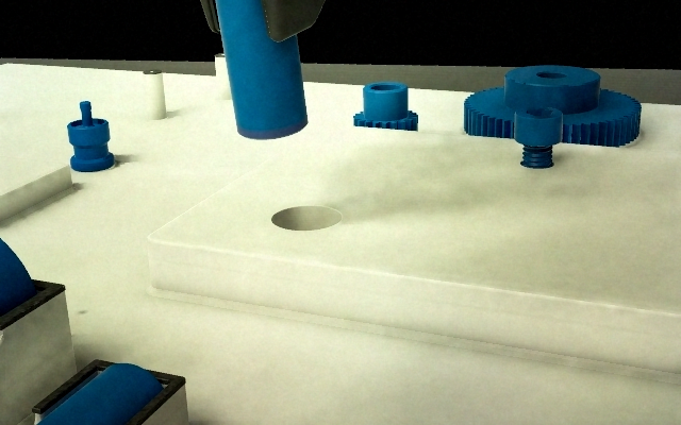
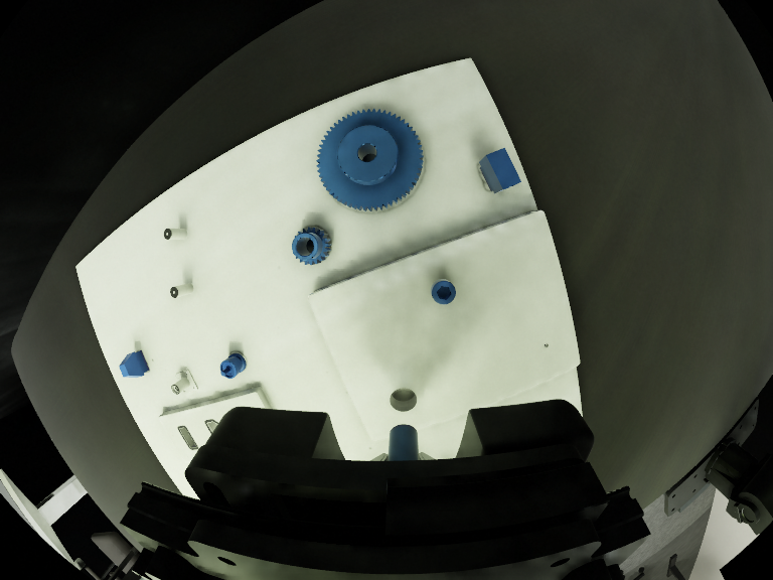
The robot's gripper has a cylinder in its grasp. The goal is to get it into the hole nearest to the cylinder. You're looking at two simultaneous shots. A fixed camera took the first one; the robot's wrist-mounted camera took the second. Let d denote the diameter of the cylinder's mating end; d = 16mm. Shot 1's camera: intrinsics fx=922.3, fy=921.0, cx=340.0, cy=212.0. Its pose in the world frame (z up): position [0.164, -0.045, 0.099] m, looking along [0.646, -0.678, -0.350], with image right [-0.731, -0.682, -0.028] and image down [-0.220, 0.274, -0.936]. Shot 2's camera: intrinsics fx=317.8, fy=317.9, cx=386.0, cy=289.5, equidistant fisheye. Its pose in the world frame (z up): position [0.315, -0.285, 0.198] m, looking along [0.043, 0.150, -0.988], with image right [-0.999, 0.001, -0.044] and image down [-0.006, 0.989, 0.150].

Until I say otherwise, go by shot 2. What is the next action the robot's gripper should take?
Swing the cylinder's back end 7° towards the camera, pivoting on its leading end. Shift the cylinder 9 mm towards the camera. Then slide it straight in.
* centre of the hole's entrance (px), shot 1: (306, 217)
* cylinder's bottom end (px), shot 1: (273, 127)
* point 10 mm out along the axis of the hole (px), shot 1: (305, 177)
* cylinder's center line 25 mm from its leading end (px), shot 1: (256, 17)
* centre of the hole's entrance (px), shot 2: (403, 400)
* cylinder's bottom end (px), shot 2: (403, 434)
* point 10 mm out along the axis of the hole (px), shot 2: (403, 407)
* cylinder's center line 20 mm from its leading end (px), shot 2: (403, 458)
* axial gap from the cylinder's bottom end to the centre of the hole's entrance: 24 mm
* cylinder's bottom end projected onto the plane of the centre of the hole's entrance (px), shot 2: (403, 412)
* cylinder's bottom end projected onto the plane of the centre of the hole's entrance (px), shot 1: (278, 228)
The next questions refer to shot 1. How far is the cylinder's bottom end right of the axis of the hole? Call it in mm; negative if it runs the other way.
-7
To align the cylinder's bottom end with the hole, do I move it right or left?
right
